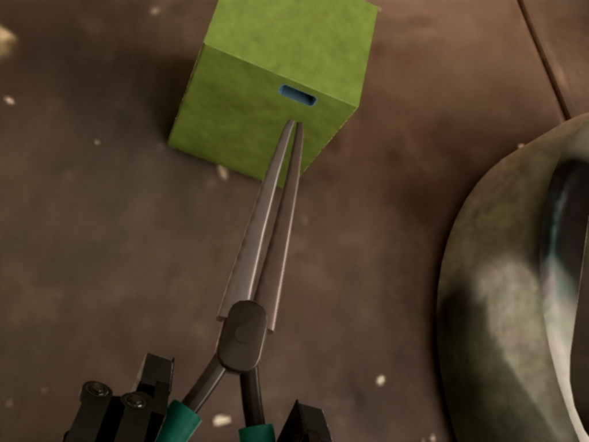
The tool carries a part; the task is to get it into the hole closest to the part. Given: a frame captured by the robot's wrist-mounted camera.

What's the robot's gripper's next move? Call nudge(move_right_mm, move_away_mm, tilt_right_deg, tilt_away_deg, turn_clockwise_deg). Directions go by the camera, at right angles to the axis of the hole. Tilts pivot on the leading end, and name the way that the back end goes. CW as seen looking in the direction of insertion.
nudge(-1.7, -7.8, 0, -2, 7)
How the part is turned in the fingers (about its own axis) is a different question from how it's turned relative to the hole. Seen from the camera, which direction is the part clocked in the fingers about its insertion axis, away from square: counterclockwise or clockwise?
counterclockwise
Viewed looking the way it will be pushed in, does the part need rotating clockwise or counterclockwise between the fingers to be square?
clockwise
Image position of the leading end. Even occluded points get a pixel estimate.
(295, 121)
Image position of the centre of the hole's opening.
(297, 95)
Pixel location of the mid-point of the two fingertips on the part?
(227, 398)
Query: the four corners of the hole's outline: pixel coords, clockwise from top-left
(283, 83), (317, 98), (311, 106), (277, 93)
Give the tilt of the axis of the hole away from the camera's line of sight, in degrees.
53°
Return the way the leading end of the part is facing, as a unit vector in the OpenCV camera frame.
[0.20, -0.89, 0.42]
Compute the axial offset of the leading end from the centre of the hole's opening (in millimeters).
6 mm
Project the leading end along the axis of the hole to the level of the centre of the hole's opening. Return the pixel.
(298, 108)
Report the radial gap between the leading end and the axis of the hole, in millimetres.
8 mm
